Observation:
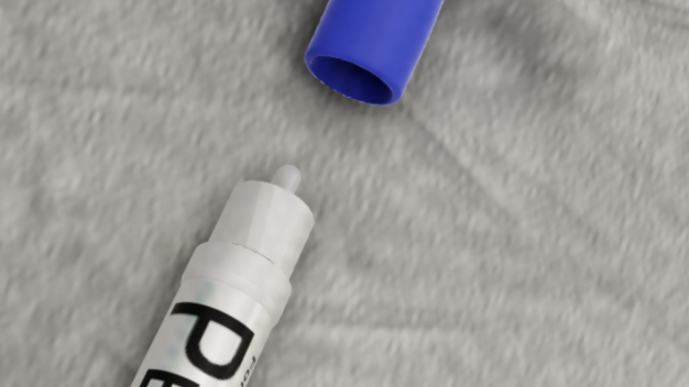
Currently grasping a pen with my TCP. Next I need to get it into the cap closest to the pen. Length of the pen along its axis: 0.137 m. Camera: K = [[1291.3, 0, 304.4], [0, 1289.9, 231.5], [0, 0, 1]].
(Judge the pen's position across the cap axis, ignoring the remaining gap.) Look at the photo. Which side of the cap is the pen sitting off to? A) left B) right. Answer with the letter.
A
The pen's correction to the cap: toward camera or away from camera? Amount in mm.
Away from camera, 4.8 mm.
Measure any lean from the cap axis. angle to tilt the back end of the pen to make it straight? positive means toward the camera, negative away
-15.1°
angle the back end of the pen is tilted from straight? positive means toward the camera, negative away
+15.1°
